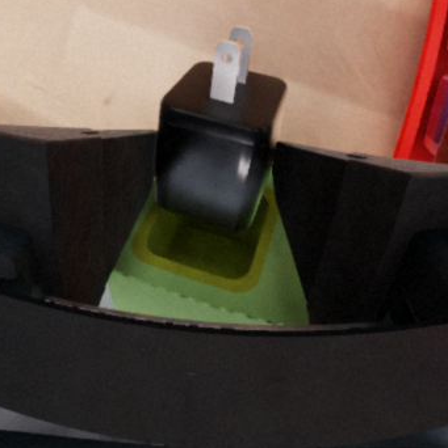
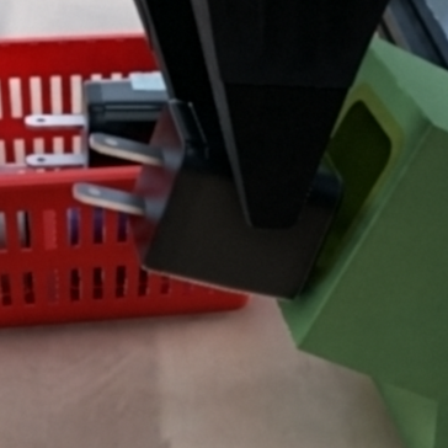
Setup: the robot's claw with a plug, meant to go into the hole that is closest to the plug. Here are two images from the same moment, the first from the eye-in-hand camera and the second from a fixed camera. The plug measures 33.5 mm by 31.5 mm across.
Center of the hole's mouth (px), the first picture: (210, 223)
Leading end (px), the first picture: (213, 192)
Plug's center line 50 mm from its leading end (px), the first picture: (233, 54)
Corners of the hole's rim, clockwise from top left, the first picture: (182, 171), (272, 197), (245, 283), (140, 249)
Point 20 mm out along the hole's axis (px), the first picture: (214, 184)
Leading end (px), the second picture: (311, 218)
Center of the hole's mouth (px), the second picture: (339, 181)
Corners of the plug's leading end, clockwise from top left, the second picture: (319, 133), (352, 189), (302, 307), (274, 244)
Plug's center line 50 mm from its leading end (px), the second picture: (107, 171)
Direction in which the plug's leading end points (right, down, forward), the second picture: [0.92, 0.22, 0.32]
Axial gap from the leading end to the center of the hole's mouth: 2.5 mm
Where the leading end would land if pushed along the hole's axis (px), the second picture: (320, 222)
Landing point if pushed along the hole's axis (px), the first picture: (213, 197)

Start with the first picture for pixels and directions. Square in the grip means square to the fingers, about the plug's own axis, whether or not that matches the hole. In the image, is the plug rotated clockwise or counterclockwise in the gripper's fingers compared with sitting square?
clockwise

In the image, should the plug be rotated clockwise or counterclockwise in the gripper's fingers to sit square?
counterclockwise

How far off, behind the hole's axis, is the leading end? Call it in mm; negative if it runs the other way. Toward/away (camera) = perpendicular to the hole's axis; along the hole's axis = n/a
10.7

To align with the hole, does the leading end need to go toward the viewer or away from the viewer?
Toward

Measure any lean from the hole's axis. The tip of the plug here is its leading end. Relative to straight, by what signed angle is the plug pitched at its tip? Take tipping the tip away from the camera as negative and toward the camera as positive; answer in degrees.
+9°

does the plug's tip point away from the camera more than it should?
no

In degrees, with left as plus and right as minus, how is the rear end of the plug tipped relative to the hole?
-2°

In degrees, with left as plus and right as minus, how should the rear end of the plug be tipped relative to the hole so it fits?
+2°

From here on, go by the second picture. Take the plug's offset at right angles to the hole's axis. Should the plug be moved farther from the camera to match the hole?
No

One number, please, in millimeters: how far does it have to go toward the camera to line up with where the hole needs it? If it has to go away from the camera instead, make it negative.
+0.9 mm
